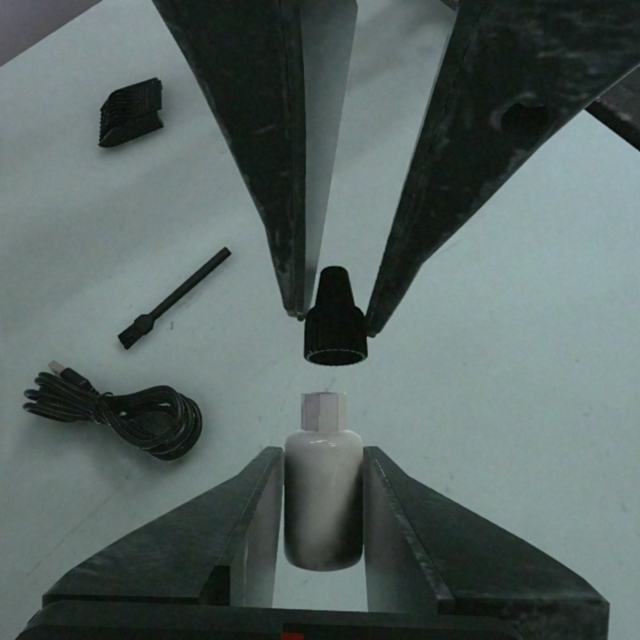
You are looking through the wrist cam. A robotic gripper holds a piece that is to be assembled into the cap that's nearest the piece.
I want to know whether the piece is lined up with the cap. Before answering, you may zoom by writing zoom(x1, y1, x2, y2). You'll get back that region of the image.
zoom(190, 290, 440, 540)
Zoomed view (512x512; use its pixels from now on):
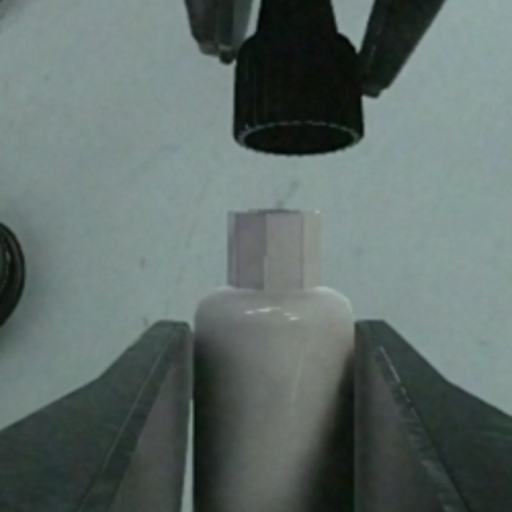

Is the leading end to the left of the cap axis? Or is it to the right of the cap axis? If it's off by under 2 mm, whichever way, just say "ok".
Left

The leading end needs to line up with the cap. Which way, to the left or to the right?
Right

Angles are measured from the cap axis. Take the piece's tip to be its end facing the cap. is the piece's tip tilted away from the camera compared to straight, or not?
no

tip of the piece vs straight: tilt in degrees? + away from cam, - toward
-15.2°

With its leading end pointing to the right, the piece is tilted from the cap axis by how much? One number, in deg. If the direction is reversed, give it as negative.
0.9

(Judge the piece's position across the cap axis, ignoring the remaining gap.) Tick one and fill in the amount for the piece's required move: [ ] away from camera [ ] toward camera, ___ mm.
Toward camera, 9 mm

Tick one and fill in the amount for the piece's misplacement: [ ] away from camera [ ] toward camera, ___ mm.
Away from camera, 9 mm

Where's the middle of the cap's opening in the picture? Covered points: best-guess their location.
(298, 140)

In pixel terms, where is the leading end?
(274, 210)

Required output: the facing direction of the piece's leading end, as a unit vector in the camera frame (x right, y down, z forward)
[0.00, -1.00, 0.09]

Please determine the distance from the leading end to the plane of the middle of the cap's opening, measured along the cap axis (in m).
0.007

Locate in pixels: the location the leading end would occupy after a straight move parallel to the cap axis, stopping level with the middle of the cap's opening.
(273, 161)

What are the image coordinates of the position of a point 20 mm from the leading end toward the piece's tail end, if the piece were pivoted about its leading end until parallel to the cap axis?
(275, 374)
